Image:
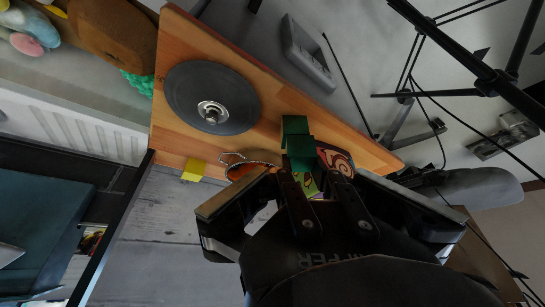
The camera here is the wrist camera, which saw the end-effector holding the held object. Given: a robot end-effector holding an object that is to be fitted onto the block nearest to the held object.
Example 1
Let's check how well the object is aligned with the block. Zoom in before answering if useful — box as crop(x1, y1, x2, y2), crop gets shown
crop(250, 100, 350, 200)
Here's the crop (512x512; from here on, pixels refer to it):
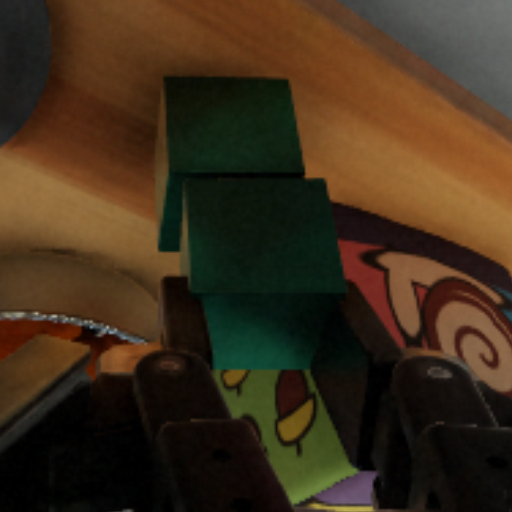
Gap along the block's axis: 2.7 mm
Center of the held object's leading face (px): (247, 222)
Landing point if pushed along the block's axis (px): (246, 213)
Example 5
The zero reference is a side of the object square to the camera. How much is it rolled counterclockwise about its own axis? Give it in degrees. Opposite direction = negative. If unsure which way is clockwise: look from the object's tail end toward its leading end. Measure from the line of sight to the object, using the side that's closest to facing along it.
-11
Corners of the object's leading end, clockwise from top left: (184, 178), (326, 177), (303, 262), (178, 262)
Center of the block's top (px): (227, 215)
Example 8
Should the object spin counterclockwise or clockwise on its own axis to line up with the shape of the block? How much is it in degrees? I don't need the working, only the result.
Clockwise, 3°
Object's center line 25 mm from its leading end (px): (258, 316)
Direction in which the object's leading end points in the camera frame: [0.01, -0.80, 0.60]
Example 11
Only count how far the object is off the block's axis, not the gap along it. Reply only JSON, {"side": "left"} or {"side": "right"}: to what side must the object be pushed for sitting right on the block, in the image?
{"side": "left"}
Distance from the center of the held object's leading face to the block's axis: 4.3 mm
